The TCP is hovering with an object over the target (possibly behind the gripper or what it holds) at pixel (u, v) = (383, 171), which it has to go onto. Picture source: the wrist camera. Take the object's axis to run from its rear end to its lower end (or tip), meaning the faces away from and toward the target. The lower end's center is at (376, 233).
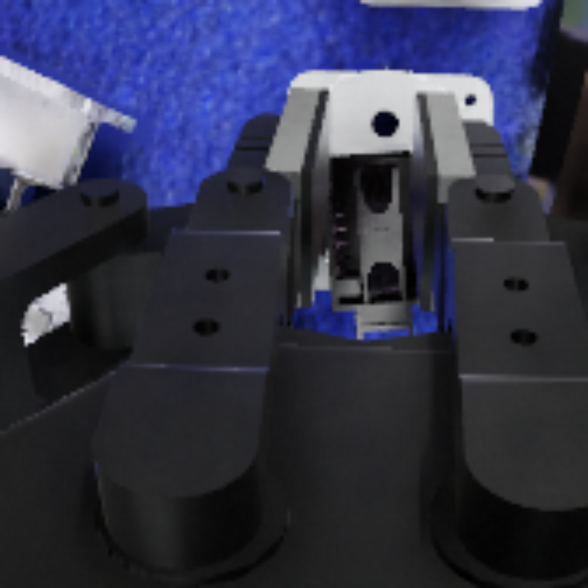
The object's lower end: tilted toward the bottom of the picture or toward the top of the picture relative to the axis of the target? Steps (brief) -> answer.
Lower end at (376, 233)
10 mm back along its center line: (375, 248)
If it were straight, that would be at (373, 230)
The difference has a component of 18.2 px toward the bottom of the picture
At about 5.61 px/mm, that's 18.2 / 5.61 = 3.2 mm
Its rear end leans asin(3.2 / 10) = 19° that way, so its lower end points toward the top of the picture
So: up
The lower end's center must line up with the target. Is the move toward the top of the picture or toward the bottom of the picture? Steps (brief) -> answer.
Lower end at (376, 233), target at (383, 171)
Gap along the axis ≈ 6.3 mm
Pushed straight on, it lands at (377, 235)
Its miss has a component of 64.1 px toward the bottom of the picture
Scale that way ≈ 5.08 px/mm
Offset = 64.1 / 5.08 = 12.6 mm
So: up
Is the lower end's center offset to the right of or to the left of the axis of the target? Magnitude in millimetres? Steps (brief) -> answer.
Lower end at (376, 233), target at (383, 171)
Gap along the axis ≈ 6.3 mm
Pushed straight on, it lands at (377, 235)
Its miss has a component of 5.5 px left
Scale that way ≈ 5.14 px/mm
Offset = 5.5 / 5.14 = 1.1 mm
So: left, 1.1 mm
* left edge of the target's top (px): (277, 171)
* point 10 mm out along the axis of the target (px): (380, 164)
